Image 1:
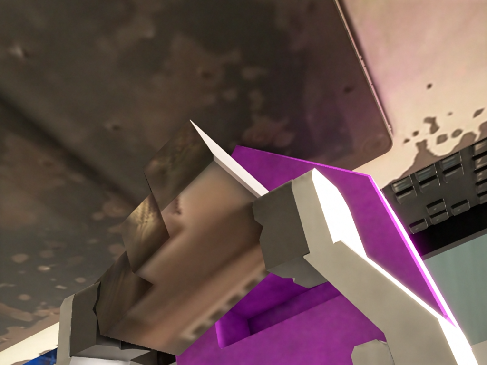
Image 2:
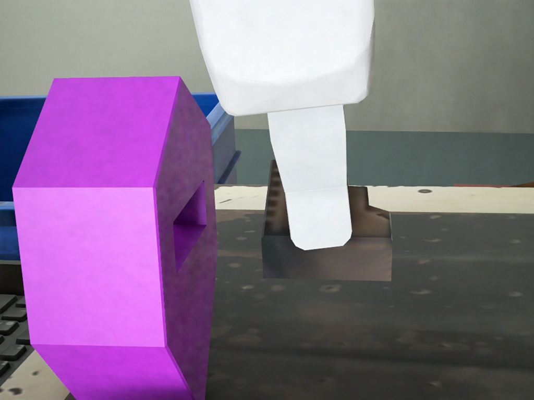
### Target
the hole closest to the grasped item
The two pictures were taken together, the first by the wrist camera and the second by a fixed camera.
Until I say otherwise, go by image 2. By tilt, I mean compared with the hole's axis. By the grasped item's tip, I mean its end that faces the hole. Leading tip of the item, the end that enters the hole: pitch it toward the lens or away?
Away
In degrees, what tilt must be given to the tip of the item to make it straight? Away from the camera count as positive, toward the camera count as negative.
+3°
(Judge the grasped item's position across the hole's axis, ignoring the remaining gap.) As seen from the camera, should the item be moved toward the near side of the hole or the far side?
near
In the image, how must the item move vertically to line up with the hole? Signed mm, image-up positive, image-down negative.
-2.9 mm
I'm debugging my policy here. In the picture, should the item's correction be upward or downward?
Downward
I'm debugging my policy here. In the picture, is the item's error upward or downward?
Upward
